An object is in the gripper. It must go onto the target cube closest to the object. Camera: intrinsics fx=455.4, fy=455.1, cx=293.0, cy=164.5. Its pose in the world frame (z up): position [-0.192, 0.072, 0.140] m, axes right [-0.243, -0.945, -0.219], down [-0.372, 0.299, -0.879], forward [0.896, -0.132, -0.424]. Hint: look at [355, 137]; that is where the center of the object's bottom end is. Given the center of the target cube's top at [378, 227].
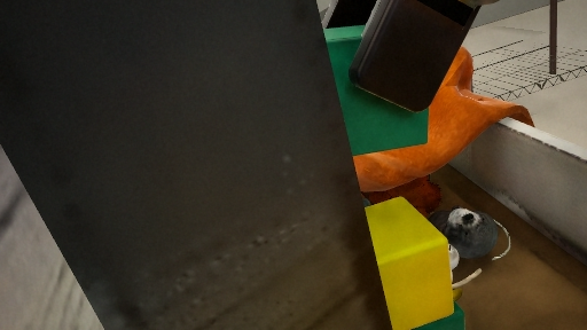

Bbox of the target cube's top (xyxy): [319, 192, 448, 271]
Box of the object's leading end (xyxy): [292, 118, 428, 162]
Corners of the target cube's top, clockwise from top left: [319, 220], [401, 192], [448, 236], [350, 271]
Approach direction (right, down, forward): [0.22, 0.88, 0.42]
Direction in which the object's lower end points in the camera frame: [0.07, 0.93, 0.36]

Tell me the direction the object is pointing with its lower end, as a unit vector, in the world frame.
[-0.04, 0.16, -0.99]

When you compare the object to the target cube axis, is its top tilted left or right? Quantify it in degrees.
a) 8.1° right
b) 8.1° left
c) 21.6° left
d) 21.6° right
a

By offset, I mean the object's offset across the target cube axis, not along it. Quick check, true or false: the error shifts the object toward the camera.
False

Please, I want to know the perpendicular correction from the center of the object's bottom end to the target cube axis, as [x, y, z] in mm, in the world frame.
[-3.9, -1.0, 0.0]

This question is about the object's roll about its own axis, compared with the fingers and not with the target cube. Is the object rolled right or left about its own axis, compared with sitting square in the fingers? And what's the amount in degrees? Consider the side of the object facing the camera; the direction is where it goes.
Right, 0.1°

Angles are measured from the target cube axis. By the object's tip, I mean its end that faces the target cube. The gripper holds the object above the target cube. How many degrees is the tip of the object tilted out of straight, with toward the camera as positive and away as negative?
+5.1°

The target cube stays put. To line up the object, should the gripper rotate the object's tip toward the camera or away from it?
Rotate the tip 5.1° away from the camera.

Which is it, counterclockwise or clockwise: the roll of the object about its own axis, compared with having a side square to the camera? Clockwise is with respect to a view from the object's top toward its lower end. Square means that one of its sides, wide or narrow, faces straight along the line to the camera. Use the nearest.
Counterclockwise
